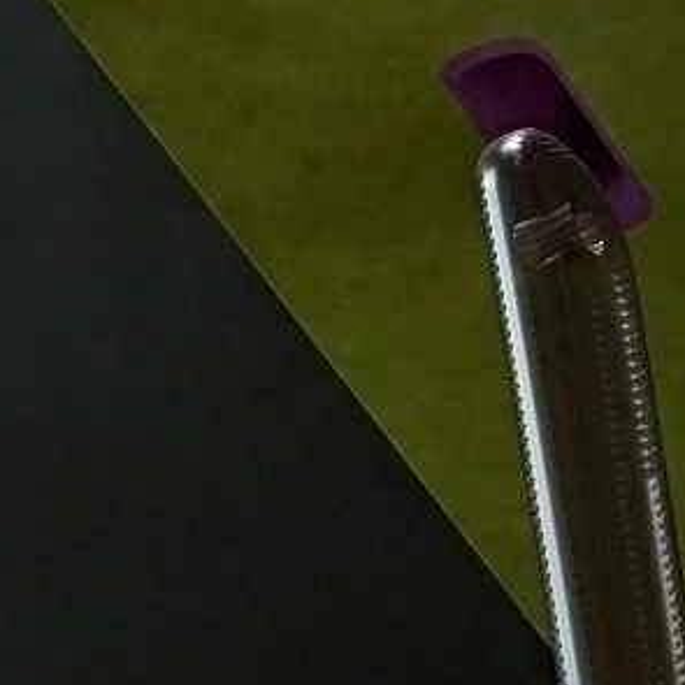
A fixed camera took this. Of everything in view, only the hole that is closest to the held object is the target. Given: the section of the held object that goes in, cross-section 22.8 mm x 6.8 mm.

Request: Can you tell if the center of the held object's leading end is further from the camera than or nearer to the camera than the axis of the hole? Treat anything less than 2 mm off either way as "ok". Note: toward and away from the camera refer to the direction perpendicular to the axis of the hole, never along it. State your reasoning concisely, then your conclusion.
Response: Leading end at (543, 154), hole at (548, 141)
Gap along the axis ≈ 2.1 mm
Pushed straight in, it lands at (544, 138)
Its miss has a component of 2.1 px nearer to the camera
Scale that way ≈ 6.94 px/mm
Offset = 2.1 / 6.94 = 0.3 mm
Final answer: ok
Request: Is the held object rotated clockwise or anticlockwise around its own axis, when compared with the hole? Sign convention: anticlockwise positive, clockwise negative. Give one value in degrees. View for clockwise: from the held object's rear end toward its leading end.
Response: 4
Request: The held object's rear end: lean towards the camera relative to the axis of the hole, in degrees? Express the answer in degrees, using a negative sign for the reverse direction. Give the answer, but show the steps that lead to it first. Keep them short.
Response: If it were straight, the held object would be seen about 46° from end-on
It's seen about 53° from end-on
Its rear end leans 53 - 46 = 7° further from the camera, so its leading end points nearer to the camera
Final answer: -7
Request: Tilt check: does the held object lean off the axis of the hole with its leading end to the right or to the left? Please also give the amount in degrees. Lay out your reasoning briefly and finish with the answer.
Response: Leading end at (543, 154)
50 mm back along its center line: (608, 568)
If it were straight, that would be at (529, 536)
The difference has a component of 80.0 px to the right
At about 10.55 px/mm, that's 80.0 / 10.55 = 7.6 mm
Its rear end leans asin(7.6 / 50) = 9° that way, so its leading end points to the left
Final answer: 9° left
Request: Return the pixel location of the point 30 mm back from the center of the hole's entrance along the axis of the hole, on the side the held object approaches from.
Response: (540, 365)
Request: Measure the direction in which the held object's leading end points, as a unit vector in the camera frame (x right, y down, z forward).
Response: [-0.09, -0.81, 0.58]
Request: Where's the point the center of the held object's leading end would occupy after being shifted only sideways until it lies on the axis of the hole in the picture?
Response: (548, 156)
